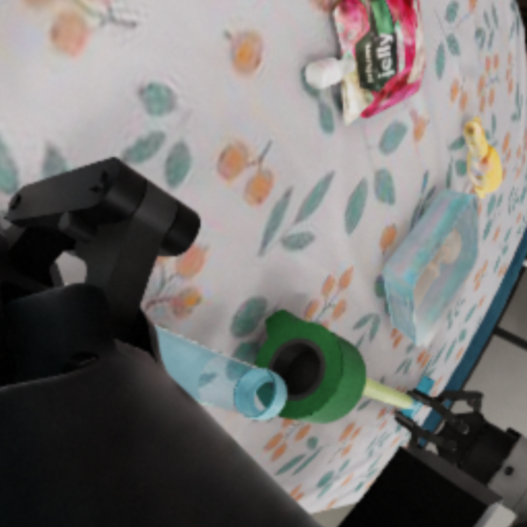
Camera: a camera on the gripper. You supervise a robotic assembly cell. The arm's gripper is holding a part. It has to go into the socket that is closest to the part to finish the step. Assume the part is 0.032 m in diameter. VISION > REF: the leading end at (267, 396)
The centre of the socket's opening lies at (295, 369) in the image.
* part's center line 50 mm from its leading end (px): (214, 379)
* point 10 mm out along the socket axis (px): (288, 366)

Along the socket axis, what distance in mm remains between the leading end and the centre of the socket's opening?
Hard to tell from this far: about 12 to 45 mm. A closer look would settle it.
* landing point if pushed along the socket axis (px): (285, 401)

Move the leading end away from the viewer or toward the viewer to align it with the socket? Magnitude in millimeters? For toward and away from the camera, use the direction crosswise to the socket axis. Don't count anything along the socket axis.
away, 0.8 mm

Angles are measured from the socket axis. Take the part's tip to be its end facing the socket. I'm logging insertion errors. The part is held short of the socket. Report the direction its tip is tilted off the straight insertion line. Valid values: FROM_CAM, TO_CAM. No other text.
TO_CAM

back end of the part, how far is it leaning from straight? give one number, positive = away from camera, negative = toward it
+7°
